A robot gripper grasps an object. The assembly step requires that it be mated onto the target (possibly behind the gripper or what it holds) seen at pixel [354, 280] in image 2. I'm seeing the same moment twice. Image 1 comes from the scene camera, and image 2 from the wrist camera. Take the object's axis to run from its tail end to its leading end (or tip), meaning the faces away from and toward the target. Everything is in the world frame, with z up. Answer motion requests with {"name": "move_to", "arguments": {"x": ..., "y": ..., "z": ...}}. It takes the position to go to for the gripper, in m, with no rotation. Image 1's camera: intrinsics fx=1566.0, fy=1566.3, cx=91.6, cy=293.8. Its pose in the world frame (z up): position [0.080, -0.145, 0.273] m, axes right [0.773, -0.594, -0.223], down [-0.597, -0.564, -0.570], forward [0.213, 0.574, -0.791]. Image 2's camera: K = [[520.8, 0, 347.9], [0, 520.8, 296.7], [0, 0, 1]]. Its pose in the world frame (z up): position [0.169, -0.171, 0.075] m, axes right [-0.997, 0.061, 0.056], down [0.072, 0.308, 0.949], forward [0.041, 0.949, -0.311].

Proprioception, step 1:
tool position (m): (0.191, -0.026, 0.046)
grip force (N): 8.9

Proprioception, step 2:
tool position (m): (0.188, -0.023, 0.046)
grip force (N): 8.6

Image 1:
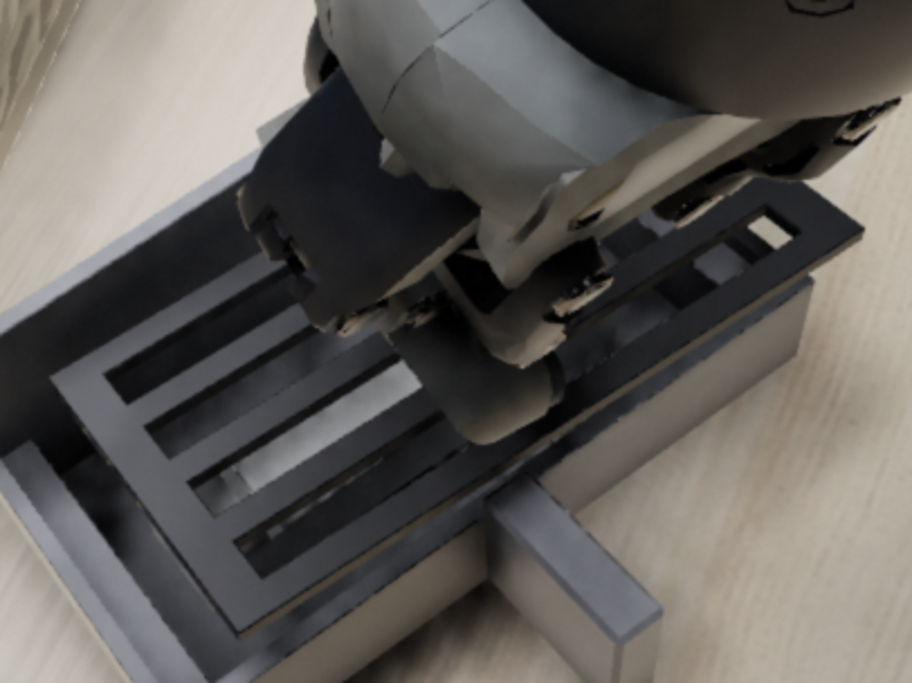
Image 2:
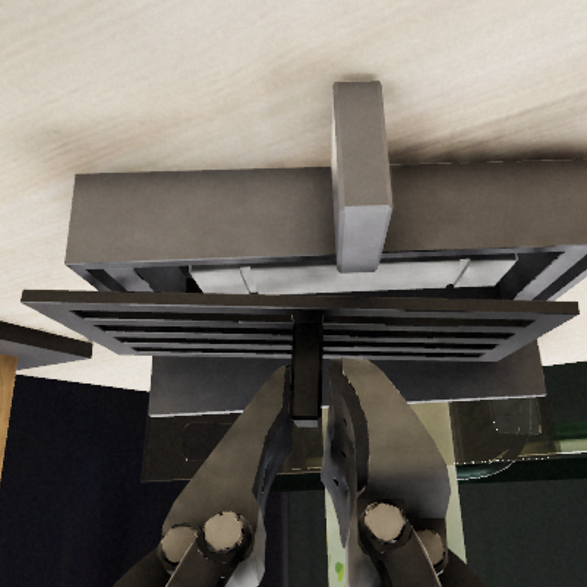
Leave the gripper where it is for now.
{"name": "move_to", "arguments": {"x": 0.188, "y": -0.023, "z": 0.046}}
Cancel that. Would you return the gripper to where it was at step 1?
{"name": "move_to", "arguments": {"x": 0.191, "y": -0.026, "z": 0.046}}
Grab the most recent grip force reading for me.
8.6 N
